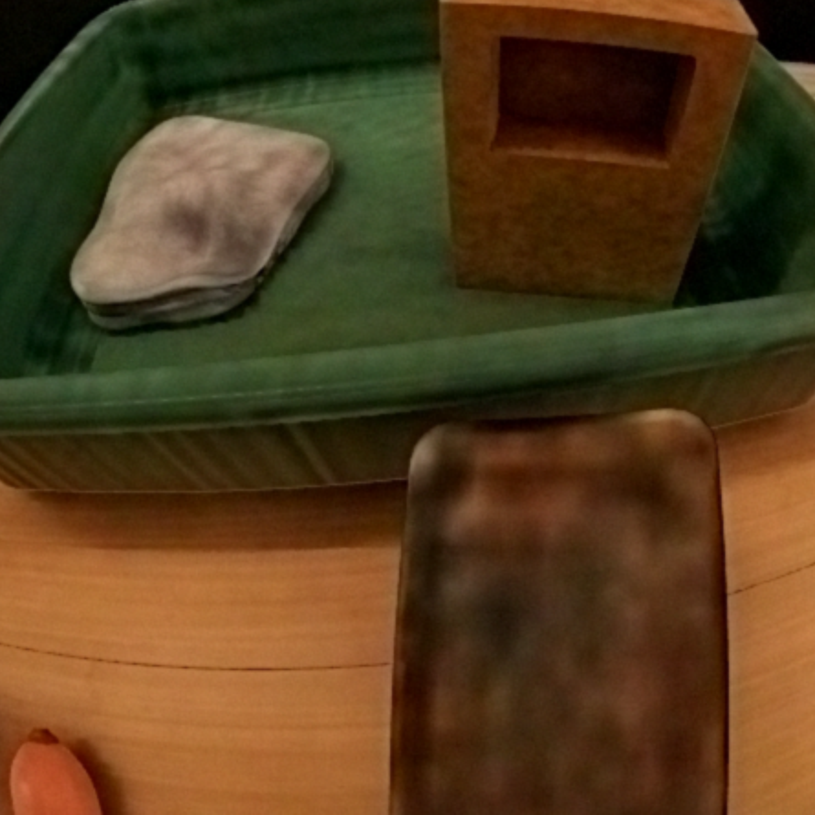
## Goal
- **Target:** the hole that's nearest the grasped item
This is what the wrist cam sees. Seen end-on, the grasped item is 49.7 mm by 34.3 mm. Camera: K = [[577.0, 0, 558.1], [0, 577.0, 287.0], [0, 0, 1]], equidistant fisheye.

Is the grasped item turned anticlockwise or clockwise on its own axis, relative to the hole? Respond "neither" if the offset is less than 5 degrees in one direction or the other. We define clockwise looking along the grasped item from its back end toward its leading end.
Anticlockwise
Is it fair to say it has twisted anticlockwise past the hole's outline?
Yes
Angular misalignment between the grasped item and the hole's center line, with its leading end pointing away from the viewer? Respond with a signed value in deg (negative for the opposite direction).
-7
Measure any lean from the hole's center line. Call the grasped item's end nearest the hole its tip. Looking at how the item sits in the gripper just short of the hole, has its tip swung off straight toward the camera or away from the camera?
Its tip has swung 7° toward the camera.
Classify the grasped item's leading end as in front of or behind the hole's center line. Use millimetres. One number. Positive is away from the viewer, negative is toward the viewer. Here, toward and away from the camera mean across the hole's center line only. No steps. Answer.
17.4
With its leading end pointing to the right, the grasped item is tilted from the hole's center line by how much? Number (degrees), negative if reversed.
-1
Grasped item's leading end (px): (574, 443)
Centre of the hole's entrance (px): (587, 105)
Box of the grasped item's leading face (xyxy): [428, 399, 694, 471]
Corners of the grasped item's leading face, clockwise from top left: (428, 416), (694, 399), (693, 460), (489, 471)
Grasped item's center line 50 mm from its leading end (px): (571, 719)
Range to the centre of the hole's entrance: 15.5 cm
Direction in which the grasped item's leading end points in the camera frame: [0.02, -0.83, 0.56]
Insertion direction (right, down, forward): [0.04, -0.75, 0.65]
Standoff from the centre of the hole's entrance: 86.8 mm
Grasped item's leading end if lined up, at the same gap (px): (584, 396)
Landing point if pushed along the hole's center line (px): (581, 157)
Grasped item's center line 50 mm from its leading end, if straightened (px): (564, 722)
